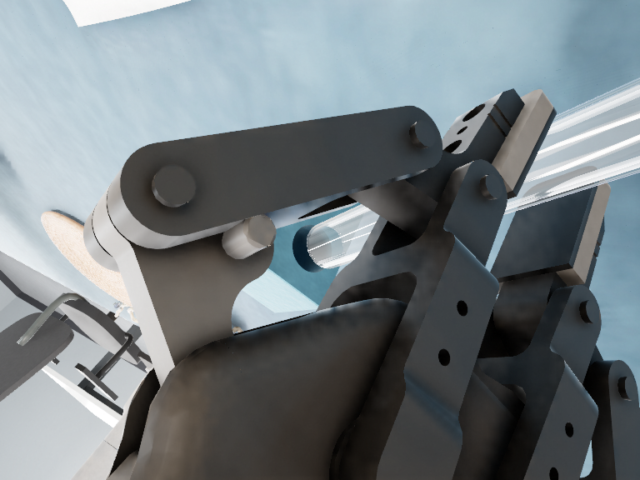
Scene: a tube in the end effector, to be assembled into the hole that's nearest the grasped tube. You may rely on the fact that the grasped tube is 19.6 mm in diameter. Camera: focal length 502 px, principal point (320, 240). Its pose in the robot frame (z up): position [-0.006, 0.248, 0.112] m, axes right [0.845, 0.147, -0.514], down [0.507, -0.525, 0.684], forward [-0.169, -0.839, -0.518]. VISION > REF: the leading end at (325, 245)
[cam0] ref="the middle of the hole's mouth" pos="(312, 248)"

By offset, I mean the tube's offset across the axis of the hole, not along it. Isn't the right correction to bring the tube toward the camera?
Yes
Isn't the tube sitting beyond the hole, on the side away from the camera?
Yes
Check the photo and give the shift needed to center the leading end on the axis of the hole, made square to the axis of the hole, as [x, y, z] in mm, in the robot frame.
[-2.8, 1.8, 4.5]
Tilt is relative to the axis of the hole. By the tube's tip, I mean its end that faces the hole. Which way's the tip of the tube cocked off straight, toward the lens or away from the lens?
Away
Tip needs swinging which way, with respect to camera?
Toward the camera.
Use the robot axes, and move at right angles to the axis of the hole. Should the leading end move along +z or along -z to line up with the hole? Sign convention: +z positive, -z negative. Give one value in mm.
4.5
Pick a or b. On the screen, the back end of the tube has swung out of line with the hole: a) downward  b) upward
b
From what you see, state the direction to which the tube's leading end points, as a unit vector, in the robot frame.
[-0.49, -0.87, 0.01]
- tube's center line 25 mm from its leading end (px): (362, 232)
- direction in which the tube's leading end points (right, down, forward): [-0.55, 0.22, 0.81]
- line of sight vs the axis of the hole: 36.4 degrees
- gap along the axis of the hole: 2.0 mm
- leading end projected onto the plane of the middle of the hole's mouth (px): (323, 246)
